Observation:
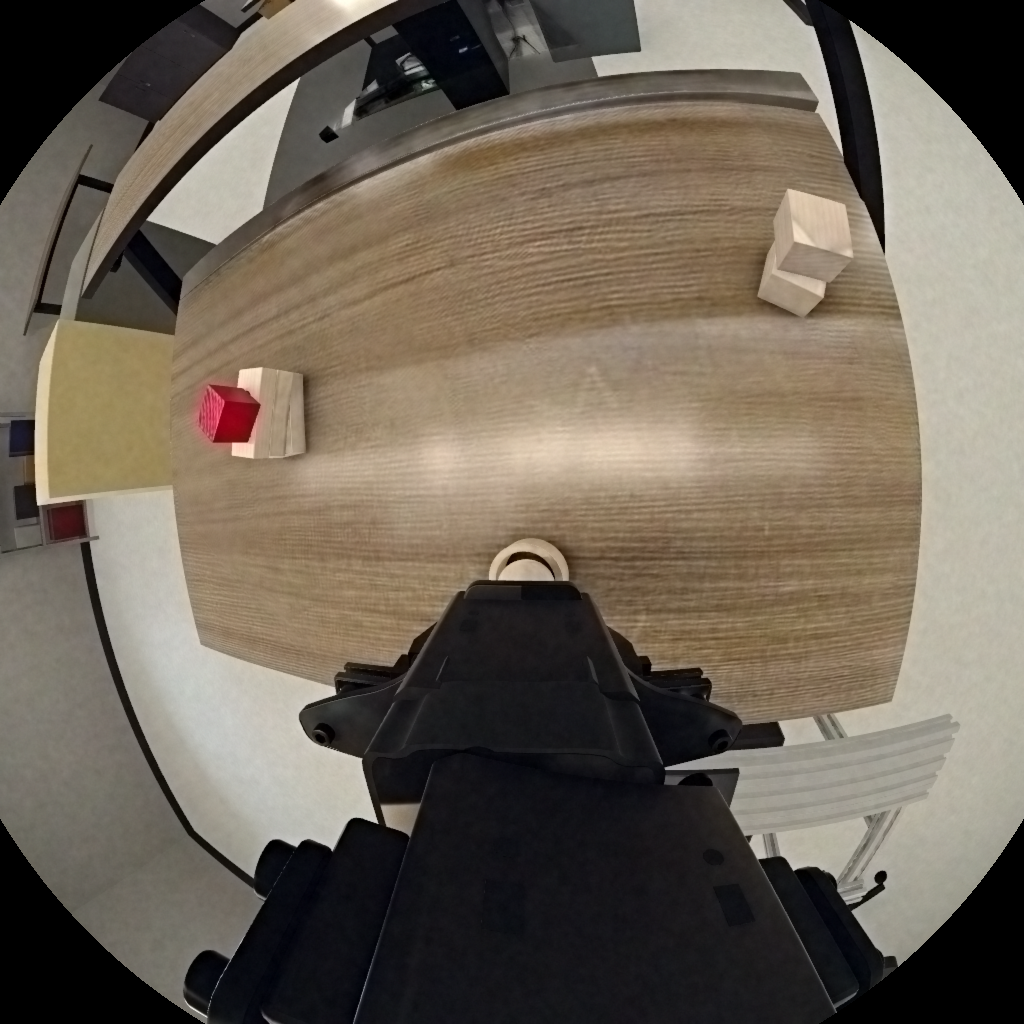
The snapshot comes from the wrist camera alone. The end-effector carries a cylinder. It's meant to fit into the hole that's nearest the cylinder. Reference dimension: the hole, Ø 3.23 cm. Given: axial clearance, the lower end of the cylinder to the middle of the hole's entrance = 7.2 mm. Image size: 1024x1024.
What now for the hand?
Tilt the cylinder's tail end 16° to the left, pivoting on its leading end. Move the cylinder 3 mm to the left. Then guide it straight in.
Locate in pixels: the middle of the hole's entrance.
(525, 581)
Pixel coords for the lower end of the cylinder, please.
(526, 587)
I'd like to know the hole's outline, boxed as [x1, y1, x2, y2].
[496, 551, 554, 610]
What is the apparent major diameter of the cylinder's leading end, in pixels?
58 px
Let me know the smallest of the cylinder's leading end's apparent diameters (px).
55 px
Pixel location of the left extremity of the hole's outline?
(495, 578)
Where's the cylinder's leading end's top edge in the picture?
(526, 559)
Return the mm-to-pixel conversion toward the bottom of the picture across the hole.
1.8
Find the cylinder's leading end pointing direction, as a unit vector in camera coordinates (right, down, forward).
[0.04, -0.10, 0.99]
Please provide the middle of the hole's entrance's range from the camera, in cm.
21.7 cm
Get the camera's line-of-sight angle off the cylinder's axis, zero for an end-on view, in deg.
16°
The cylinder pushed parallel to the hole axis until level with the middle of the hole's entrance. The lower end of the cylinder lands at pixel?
(530, 583)
